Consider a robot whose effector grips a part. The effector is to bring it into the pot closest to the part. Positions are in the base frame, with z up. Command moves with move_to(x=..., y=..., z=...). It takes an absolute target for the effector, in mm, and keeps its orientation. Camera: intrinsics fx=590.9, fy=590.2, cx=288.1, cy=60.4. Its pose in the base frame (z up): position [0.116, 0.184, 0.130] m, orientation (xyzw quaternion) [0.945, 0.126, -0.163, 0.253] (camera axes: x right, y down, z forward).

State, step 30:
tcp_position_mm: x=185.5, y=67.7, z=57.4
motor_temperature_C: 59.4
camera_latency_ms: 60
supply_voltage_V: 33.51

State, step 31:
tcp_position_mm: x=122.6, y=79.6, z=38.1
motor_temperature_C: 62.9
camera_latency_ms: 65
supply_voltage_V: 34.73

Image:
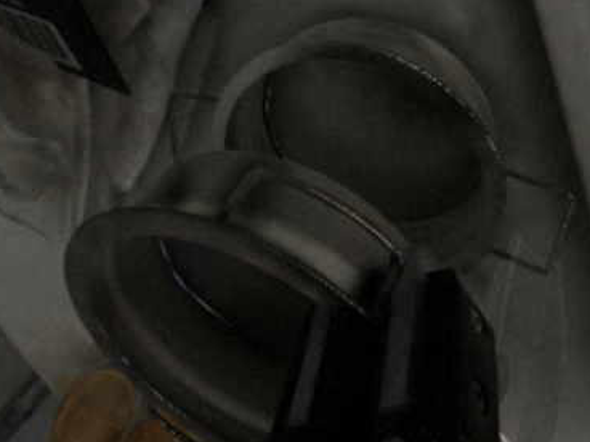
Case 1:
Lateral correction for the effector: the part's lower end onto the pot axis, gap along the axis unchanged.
move_to(x=127.1, y=83.0, z=38.1)
